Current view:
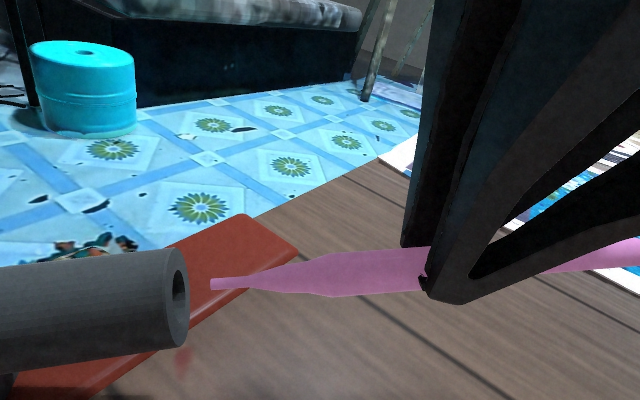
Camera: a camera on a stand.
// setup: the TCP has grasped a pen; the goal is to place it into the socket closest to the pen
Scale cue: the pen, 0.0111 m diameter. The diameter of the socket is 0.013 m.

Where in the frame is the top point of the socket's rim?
(178, 269)

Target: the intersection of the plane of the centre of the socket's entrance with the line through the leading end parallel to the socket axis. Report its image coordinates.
(173, 289)

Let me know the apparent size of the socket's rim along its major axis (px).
52

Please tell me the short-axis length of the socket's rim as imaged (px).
13

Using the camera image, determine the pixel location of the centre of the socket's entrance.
(179, 295)

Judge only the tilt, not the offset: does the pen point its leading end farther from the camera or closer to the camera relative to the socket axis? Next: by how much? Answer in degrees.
1.6° farther

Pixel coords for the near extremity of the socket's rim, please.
(172, 296)

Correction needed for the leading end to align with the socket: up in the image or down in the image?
down

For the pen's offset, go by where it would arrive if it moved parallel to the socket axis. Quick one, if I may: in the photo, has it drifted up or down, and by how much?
Up, 1.7 mm

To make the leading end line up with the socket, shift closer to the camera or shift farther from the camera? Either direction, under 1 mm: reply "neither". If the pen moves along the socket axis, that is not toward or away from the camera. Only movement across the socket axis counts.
farther

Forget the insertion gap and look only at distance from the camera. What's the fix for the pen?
Move it away from the camera.

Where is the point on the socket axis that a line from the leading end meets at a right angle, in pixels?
(214, 290)

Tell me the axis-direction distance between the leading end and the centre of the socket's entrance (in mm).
8.9

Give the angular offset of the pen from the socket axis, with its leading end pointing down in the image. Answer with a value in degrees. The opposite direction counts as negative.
-2.9

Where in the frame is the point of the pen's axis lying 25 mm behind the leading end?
(311, 276)
